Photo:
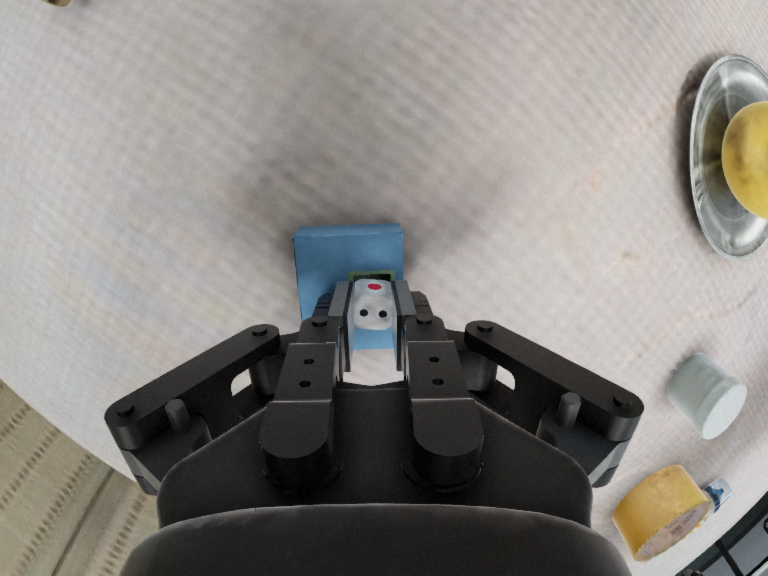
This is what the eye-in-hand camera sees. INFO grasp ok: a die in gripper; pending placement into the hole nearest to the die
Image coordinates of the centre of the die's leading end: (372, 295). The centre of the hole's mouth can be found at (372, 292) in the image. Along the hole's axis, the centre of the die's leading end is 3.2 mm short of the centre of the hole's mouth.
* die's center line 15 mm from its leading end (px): (373, 313)
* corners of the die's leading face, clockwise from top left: (355, 277), (393, 279), (389, 312), (353, 310)
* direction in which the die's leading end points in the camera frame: [-0.04, -0.45, 0.89]
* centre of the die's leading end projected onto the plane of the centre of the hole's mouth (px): (372, 292)
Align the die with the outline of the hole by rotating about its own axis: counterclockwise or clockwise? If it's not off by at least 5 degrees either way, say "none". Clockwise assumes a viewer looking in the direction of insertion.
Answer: counterclockwise
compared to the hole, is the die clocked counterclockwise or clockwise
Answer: clockwise
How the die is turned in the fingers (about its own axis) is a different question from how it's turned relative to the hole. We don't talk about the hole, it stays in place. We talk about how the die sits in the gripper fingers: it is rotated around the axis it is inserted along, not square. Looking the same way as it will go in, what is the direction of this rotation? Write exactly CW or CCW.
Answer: CW
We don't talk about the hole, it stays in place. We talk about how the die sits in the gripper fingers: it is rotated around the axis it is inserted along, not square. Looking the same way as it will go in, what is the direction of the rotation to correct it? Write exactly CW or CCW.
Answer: CCW
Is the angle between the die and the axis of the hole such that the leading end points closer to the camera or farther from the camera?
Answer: closer
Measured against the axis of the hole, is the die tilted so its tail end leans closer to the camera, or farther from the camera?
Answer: farther
